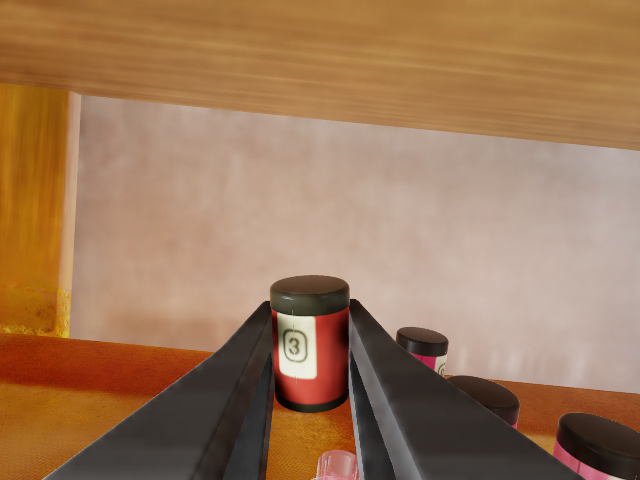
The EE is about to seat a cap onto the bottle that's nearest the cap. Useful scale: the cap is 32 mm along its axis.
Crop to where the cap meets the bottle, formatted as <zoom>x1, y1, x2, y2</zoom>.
<zoom>130, 210, 400, 480</zoom>
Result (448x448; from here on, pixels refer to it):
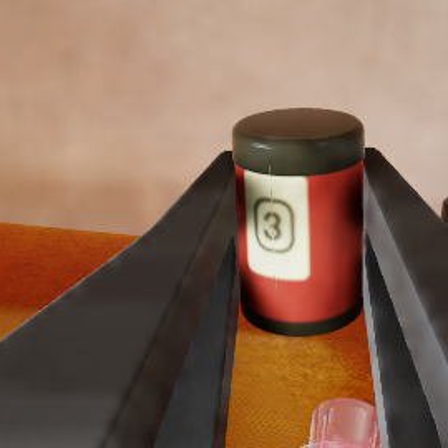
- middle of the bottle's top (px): (350, 422)
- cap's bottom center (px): (302, 300)
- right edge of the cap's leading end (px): (365, 301)
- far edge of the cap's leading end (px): (308, 269)
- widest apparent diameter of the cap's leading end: 125 px
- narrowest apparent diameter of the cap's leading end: 67 px
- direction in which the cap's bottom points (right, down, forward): [0.02, 0.99, 0.16]
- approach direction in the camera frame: [-0.11, 0.99, 0.09]
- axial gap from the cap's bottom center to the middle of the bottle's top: 0.0182 m
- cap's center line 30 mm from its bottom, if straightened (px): (321, 131)
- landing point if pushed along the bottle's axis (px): (291, 398)

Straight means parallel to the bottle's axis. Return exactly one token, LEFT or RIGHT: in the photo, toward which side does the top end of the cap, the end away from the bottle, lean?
LEFT

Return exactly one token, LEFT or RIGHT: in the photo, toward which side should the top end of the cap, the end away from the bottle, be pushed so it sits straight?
RIGHT

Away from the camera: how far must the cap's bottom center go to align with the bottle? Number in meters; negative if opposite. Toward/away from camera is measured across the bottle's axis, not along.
-0.0038

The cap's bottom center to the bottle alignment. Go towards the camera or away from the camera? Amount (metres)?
towards, 0.0038 m

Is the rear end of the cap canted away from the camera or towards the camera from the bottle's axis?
towards

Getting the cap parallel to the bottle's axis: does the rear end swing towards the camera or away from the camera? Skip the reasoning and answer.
away
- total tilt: 8°
